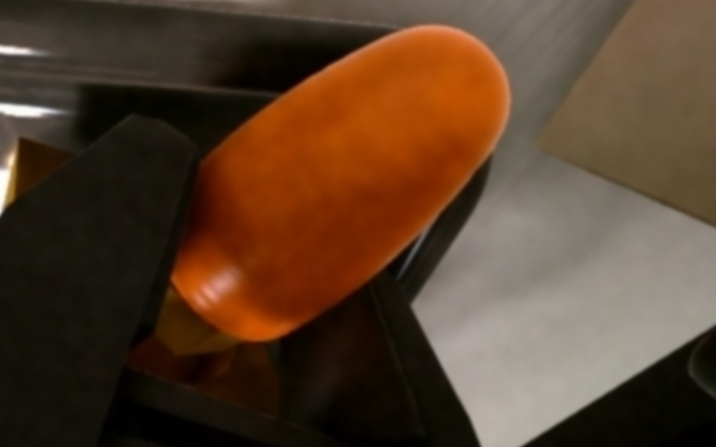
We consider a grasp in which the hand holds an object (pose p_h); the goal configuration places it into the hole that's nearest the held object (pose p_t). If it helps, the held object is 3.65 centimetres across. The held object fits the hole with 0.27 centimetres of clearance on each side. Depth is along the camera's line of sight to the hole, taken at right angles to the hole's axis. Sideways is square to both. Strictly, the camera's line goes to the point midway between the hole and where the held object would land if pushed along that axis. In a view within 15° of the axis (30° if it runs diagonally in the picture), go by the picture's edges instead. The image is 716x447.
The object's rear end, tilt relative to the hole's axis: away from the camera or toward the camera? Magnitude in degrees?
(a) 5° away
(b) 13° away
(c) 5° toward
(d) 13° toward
d
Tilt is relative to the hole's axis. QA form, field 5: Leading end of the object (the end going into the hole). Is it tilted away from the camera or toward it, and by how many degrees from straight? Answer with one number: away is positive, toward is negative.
13°
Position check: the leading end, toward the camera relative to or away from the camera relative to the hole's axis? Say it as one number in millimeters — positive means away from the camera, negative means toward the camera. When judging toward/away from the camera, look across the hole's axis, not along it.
-3
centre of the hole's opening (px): (174, 311)
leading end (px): (189, 295)
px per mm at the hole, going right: 3.6
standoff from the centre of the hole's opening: 11 mm
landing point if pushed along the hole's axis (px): (170, 318)
